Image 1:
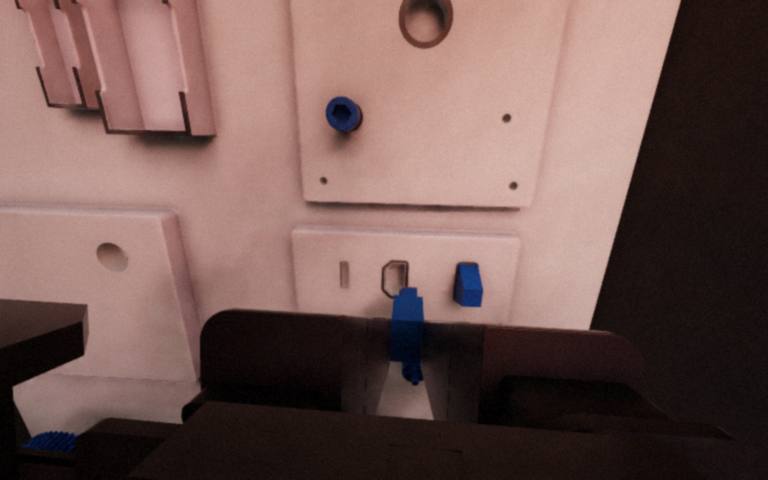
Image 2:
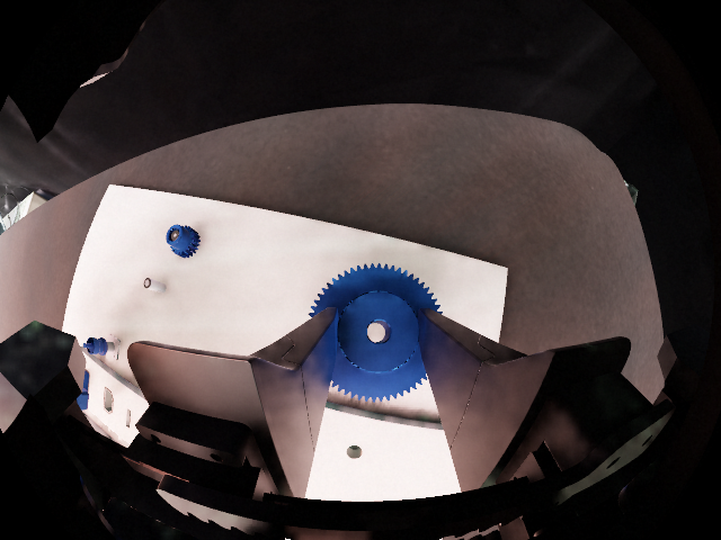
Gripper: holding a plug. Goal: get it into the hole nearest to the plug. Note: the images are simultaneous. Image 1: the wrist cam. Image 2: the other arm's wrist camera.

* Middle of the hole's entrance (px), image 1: [394, 279]
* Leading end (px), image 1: [407, 302]
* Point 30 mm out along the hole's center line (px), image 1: [393, 310]
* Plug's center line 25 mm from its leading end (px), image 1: [406, 340]
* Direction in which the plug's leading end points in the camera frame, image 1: [0.08, -0.41, 0.91]
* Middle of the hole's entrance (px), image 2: [108, 401]
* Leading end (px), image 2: [85, 399]
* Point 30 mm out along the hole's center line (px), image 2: [81, 405]
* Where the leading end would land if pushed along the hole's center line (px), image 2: [104, 397]
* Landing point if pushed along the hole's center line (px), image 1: [406, 281]

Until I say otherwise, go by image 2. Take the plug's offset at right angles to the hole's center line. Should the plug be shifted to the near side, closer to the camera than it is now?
Yes

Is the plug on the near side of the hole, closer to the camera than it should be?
No

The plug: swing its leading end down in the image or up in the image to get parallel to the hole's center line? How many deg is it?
Up, 4 deg
